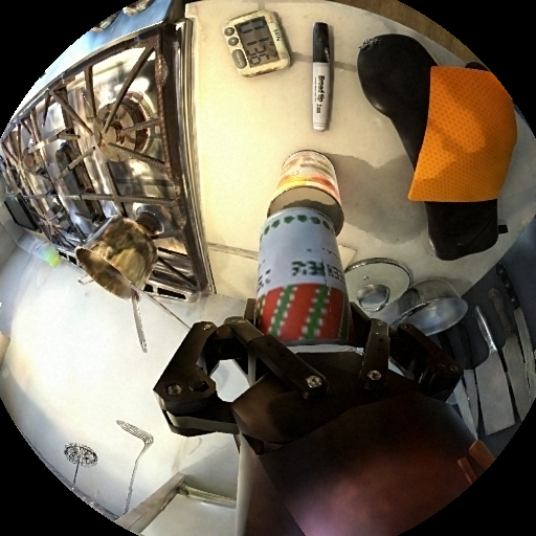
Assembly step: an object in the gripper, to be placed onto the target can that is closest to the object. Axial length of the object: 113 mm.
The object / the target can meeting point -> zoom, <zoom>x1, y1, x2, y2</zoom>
<zoom>150, 180, 420, 450</zoom>
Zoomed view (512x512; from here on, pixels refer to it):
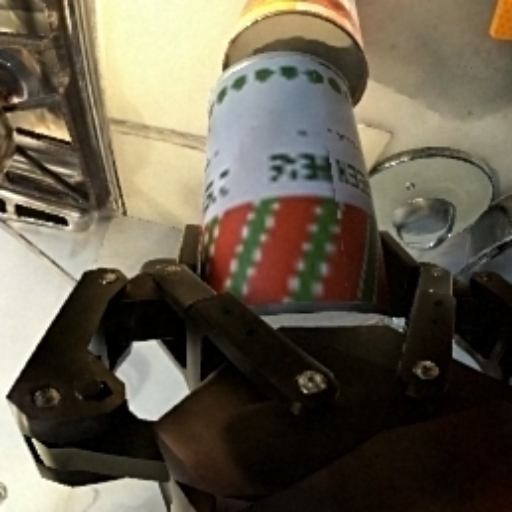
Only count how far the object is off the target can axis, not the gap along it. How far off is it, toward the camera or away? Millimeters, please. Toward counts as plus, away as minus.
-15 mm
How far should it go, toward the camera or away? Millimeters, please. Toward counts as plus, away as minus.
+15 mm
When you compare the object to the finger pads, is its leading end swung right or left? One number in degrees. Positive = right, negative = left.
0
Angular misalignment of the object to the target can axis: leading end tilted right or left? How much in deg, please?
9 degrees left
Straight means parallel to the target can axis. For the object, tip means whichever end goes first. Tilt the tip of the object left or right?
Right
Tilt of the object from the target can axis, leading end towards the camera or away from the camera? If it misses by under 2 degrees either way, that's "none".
towards
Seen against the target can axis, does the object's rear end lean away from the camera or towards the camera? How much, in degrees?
5 degrees away
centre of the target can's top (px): (294, 77)
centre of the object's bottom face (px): (279, 107)
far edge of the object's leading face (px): (274, 150)
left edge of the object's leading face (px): (207, 107)
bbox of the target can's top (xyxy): [222, 11, 368, 130]
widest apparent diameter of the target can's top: 147 px
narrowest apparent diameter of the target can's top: 117 px
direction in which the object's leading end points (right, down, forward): [0.03, -0.82, 0.57]
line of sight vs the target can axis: 37 degrees
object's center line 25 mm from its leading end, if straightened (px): (275, 142)
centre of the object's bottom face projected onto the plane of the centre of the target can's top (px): (281, 97)
